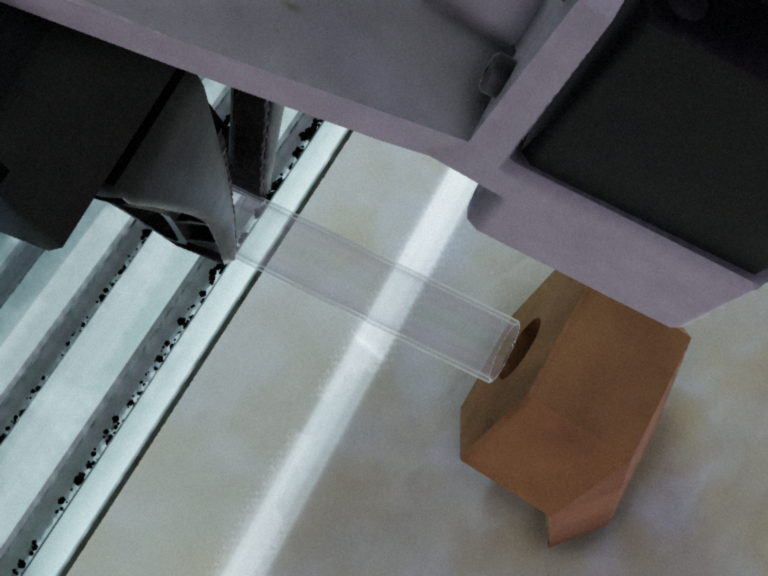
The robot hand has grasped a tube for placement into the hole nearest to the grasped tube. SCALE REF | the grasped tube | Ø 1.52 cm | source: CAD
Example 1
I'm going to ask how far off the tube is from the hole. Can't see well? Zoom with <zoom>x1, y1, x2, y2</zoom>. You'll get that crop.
<zoom>320, 110, 610, 400</zoom>
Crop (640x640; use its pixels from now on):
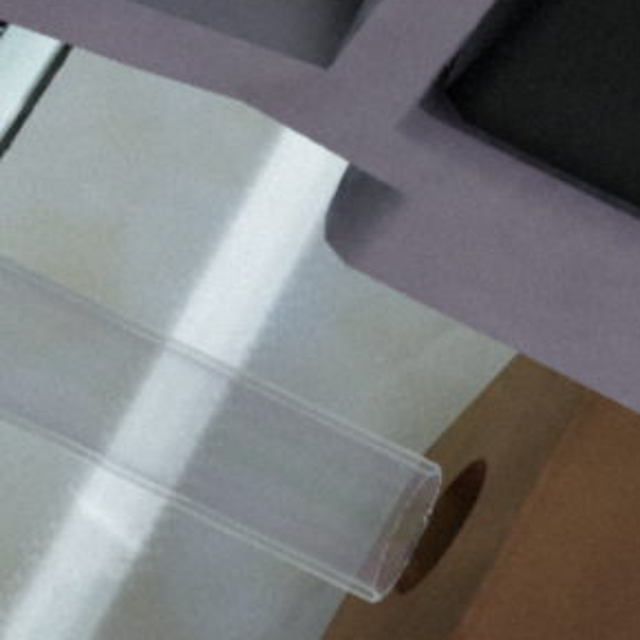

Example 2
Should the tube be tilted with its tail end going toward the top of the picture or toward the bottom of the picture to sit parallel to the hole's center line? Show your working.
Leading end at (406, 534)
30 mm back along its center line: (135, 402)
If it were straight, that would be at (152, 372)
The difference has a component of 34.6 px toward the bottom of the picture
At about 10.1 px/mm, that's 34.6 / 10.1 = 3.4 mm
Its tail end leans asin(3.4 / 30) = 7° that way, so its leading end points toward the top of the picture
Answer: Up

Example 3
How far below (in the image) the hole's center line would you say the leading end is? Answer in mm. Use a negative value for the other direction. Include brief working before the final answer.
Leading end at (406, 534), hole at (440, 526)
Gap along the axis ≈ 2.9 mm
Pushed straight in, it lands at (430, 549)
Its miss has a component of 25.2 px toward the bottom of the picture
Scale that way ≈ 9.98 px/mm
Offset = 25.2 / 9.98 = 2.5 mm
Answer: 2.5

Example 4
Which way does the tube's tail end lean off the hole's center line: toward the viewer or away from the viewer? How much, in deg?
2° away

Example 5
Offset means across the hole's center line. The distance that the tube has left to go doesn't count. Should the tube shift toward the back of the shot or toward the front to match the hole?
Toward the back

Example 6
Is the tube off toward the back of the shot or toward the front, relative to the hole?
Toward the front
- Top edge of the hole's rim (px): (484, 458)
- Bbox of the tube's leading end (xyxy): [371, 465, 442, 603]
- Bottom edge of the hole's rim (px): (397, 593)
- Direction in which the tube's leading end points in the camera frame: [0.90, 0.44, 0.03]
